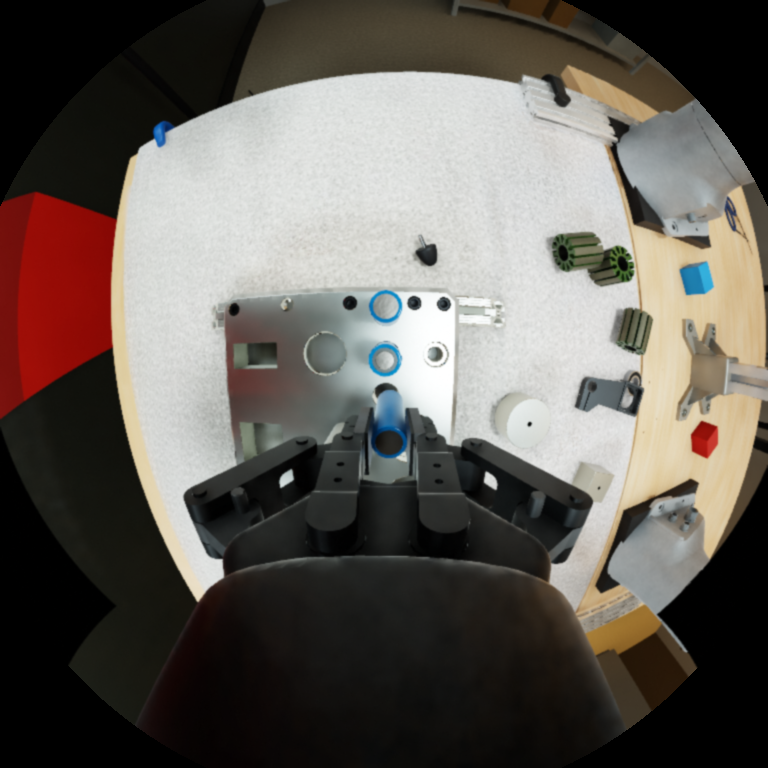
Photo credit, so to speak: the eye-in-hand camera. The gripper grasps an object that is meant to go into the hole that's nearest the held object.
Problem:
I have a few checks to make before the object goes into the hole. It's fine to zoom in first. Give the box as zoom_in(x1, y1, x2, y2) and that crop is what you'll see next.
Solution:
zoom_in(320, 360, 420, 460)
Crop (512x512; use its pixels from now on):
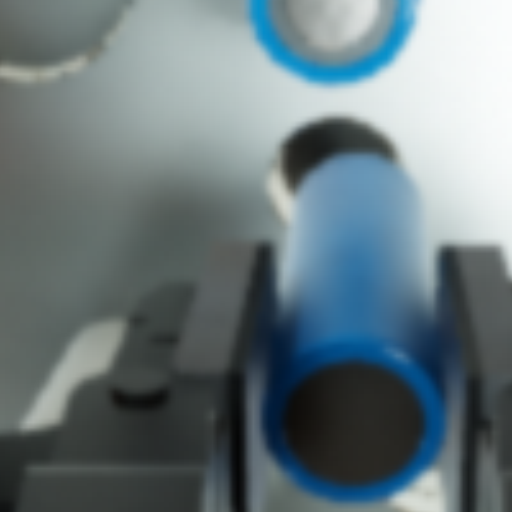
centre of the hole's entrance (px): [337, 184]
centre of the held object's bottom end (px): [358, 214]
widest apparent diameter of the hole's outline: 132 px
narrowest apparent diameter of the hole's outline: 127 px
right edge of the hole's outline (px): [404, 184]
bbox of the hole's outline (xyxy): [272, 120, 402, 248]
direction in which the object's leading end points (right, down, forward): [0.03, -0.26, 0.96]
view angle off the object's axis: 19 deg
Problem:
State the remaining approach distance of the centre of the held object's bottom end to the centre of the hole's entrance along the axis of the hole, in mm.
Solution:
Unclear from nearly end-on: roughly 0 to 11 mm. A look from the side would settle it.
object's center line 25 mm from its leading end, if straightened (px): [360, 261]
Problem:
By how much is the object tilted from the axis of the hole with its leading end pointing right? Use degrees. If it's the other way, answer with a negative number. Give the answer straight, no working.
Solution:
1
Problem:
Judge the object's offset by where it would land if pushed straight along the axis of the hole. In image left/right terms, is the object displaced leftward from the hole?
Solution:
No
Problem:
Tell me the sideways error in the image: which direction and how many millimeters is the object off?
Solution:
Right, 2.9 mm
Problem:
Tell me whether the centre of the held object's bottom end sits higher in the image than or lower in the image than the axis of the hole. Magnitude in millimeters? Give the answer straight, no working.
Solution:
lower, 2.8 mm
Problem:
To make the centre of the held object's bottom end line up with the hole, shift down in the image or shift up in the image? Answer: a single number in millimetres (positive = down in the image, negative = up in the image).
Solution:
-2.8
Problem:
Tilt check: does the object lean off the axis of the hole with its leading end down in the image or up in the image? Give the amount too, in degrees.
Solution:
up, 6 deg
